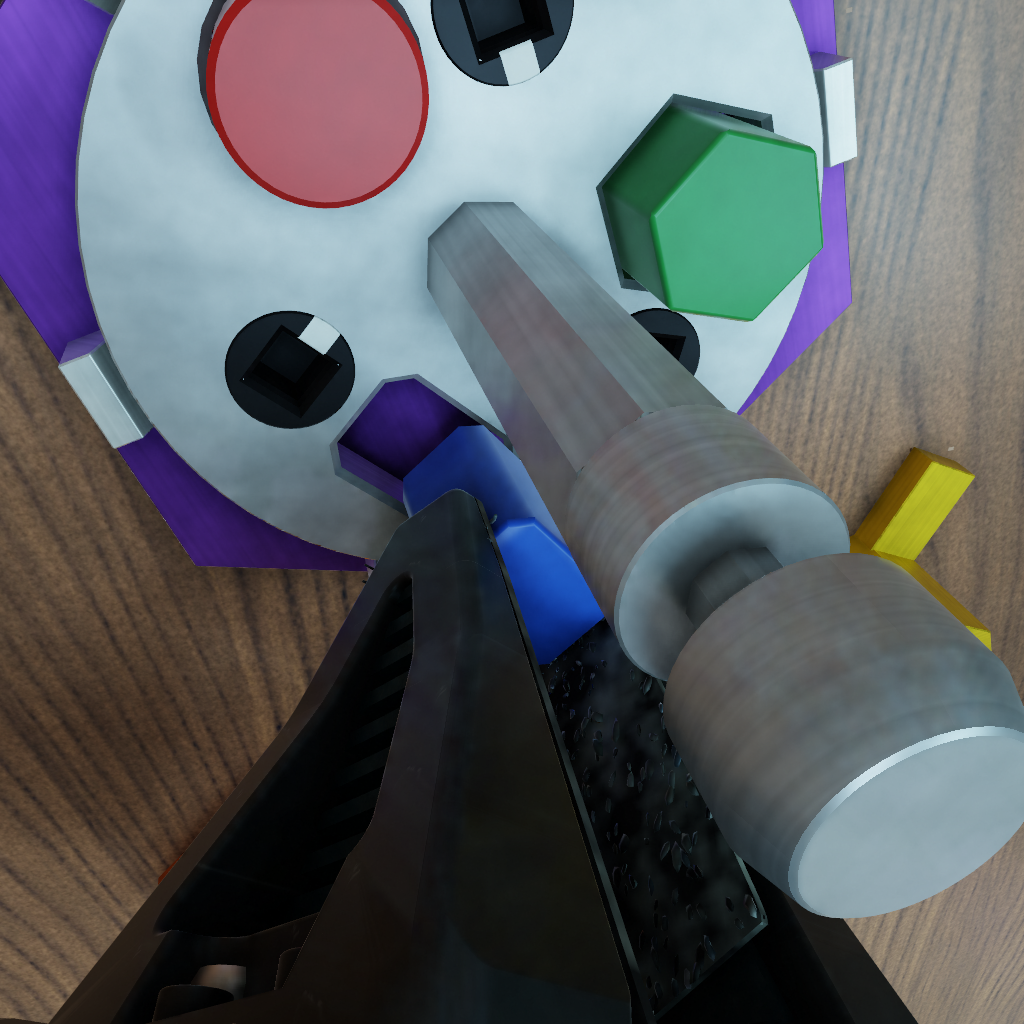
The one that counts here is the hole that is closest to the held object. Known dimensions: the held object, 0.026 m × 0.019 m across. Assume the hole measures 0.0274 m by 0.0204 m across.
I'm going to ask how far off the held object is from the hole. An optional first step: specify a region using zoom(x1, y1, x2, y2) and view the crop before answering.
zoom(230, 120, 720, 610)
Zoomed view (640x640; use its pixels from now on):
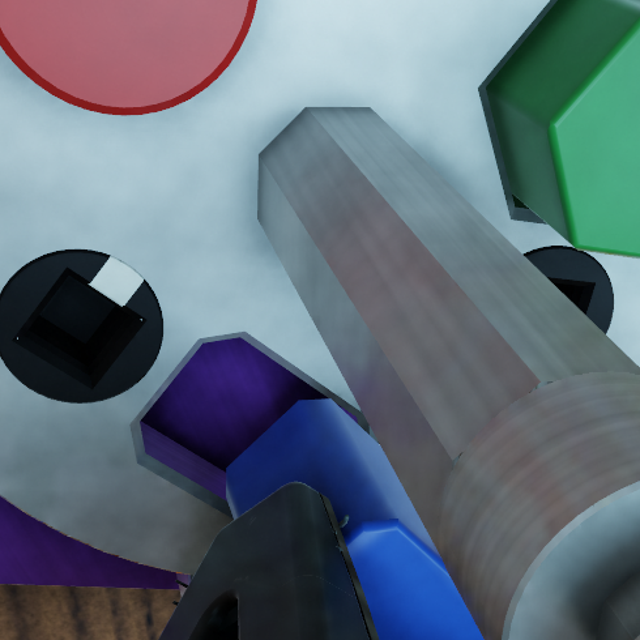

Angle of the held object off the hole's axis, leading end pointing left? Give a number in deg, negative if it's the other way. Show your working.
Leading end at (325, 487)
30 mm back along its center line: (388, 616)
If it were straight, that would be at (384, 621)
The difference has a component of 5.6 px right
At about 8.73 px/mm, that's 5.6 / 8.73 = 0.6 mm
Its rear end leans asin(0.6 / 30) = 1° that way, so its leading end points left
=> 1

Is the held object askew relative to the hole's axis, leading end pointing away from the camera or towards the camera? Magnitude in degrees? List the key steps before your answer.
If it were straight, the held object would be seen about 34° from end-on
It's seen about 33° from end-on
Its rear end leans 34 - 33 = 1° towards the camera, so its leading end points away from the camera
=> Away, 1°

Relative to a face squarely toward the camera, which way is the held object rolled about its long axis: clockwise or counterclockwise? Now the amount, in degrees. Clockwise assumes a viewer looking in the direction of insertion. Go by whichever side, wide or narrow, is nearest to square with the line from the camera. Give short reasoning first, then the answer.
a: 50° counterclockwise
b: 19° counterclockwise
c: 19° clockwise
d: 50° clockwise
Across its leading end, its midline runs from (275, 533) to (376, 440)
Square to the camera, that would run from (262, 518) to (388, 457)
So it's rolled about 19° counterclockwise
=> b

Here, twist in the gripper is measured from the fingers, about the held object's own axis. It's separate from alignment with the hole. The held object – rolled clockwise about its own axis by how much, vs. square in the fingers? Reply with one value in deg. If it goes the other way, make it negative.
8

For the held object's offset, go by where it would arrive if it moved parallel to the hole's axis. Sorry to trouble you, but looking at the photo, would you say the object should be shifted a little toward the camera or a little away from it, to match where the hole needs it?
toward

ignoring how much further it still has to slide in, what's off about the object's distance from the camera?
it's too far

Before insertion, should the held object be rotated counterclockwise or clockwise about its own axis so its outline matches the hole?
Counterclockwise

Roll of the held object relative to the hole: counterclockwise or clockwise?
Clockwise
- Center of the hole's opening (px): (254, 439)
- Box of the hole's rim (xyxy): [136, 337, 366, 530]
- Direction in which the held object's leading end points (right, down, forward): [-0.27, -0.51, 0.82]

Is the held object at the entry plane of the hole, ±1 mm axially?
No
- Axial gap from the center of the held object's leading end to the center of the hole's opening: 3.1 mm
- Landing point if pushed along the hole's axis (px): (320, 475)
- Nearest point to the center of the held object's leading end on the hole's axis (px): (259, 451)
